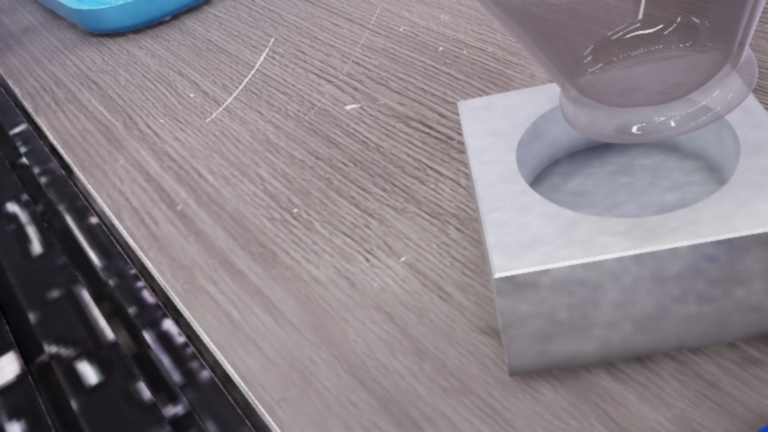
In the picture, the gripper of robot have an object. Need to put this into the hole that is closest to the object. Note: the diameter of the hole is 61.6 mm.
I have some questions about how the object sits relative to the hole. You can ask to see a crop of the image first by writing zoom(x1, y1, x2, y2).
zoom(388, 40, 768, 420)
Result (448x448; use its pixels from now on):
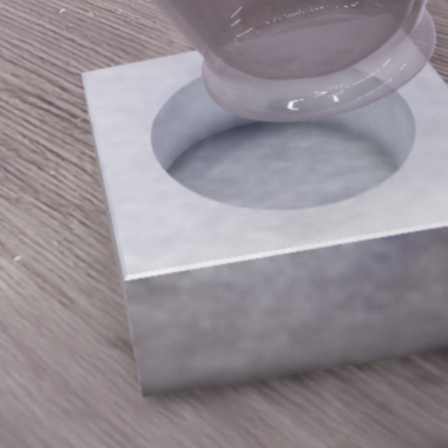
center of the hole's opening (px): [277, 126]
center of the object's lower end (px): [314, 61]
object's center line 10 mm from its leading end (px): [307, 23]
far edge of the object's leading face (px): [314, 10]
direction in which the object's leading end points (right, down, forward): [0.35, 0.77, 0.54]
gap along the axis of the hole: 19.0 mm
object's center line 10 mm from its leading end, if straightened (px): [315, 23]
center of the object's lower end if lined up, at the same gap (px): [277, 60]
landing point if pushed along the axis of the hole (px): [312, 128]
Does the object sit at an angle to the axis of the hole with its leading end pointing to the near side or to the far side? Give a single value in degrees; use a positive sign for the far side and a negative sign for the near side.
-3
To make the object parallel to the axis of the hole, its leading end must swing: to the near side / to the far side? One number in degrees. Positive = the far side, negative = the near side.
3
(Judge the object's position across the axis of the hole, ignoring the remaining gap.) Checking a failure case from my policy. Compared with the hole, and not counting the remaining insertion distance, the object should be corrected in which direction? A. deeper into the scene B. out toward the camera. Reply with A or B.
A
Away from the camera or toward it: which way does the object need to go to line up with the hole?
away
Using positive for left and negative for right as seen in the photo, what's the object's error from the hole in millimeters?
-8.1 mm
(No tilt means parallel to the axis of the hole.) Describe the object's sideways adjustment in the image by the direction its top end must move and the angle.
Right, 10°
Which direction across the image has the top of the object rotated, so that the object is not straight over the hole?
Left
